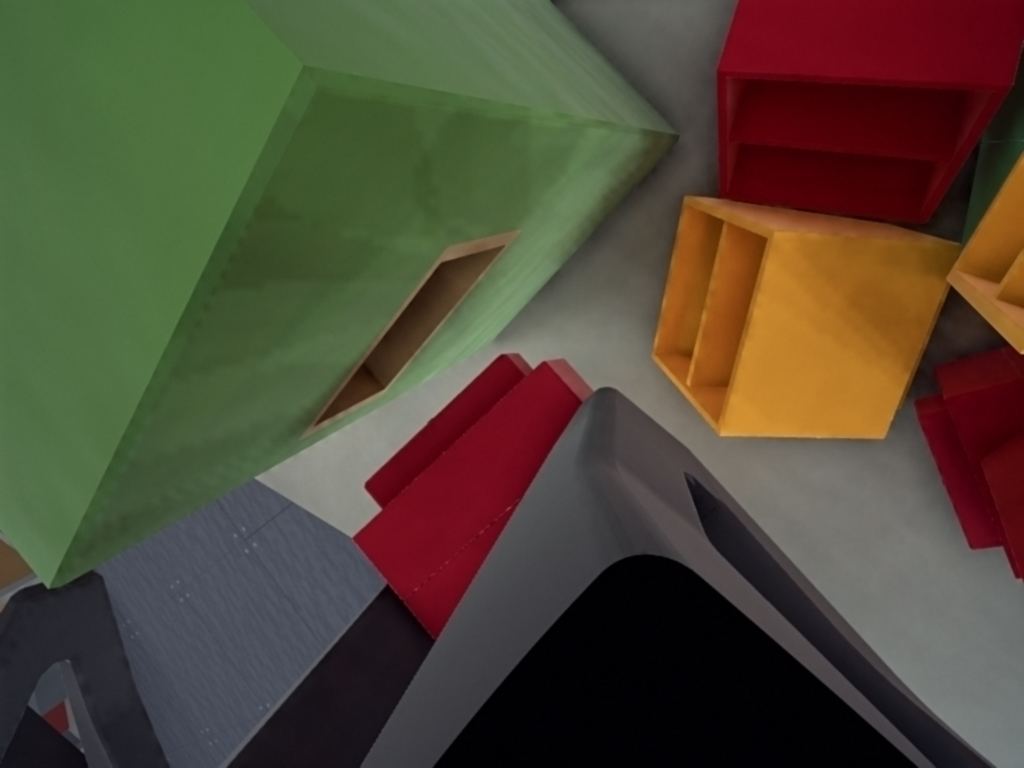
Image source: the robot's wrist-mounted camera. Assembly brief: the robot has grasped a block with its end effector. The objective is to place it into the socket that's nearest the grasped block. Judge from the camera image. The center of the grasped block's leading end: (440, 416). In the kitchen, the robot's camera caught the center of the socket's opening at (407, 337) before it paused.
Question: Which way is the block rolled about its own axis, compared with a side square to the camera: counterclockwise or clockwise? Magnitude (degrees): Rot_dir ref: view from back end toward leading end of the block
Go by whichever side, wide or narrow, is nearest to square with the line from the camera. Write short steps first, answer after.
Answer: Across its leading end, its midline runs from (374, 479) to (510, 350)
Square to the camera, that would run from (364, 482) to (513, 353)
So it's rolled about 19° counterclockwise
So: Counterclockwise, 19 degrees

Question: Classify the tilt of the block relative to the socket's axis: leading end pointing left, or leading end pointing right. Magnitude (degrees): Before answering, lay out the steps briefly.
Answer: Leading end at (440, 416)
10 mm back along its center line: (492, 476)
If it were straight, that would be at (492, 475)
The difference has a component of 1.0 px left
At about 8.01 px/mm, that's 1.0 / 8.01 = 0.1 mm
Its back end leans asin(0.1 / 10) = 1° that way, so its leading end points right
So: Right, 1 degree

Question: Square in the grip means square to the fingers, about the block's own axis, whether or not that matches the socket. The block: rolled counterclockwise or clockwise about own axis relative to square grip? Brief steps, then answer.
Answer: Across its leading end, its midline runs from (374, 479) to (510, 350)
Square in the fingers, that would run from (383, 474) to (504, 351)
So it's rolled about 11° clockwise
So: Clockwise

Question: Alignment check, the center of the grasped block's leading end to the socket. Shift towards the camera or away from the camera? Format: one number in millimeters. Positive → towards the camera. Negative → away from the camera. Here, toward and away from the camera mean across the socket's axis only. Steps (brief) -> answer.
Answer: Leading end at (440, 416), socket at (407, 337)
Gap along the axis ≈ 11.4 mm
Pushed straight in, it lands at (381, 350)
Its miss has a component of 7.2 px towards the camera
Scale that way ≈ 1.83 px/mm
Offset = 7.2 / 1.83 = 3.9 mm
So: -3.9

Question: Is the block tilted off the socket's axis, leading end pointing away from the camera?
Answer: Yes

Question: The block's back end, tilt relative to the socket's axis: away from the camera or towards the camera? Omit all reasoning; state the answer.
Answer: Towards

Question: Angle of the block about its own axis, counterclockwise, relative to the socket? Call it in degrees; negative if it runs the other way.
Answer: -20
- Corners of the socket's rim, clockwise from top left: (440, 262), (506, 244), (384, 389), (312, 427)
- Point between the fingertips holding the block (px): (535, 510)
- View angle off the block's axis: 82 degrees
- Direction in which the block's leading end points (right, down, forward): [-0.66, -0.74, 0.10]
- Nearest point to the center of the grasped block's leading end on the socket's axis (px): (463, 400)
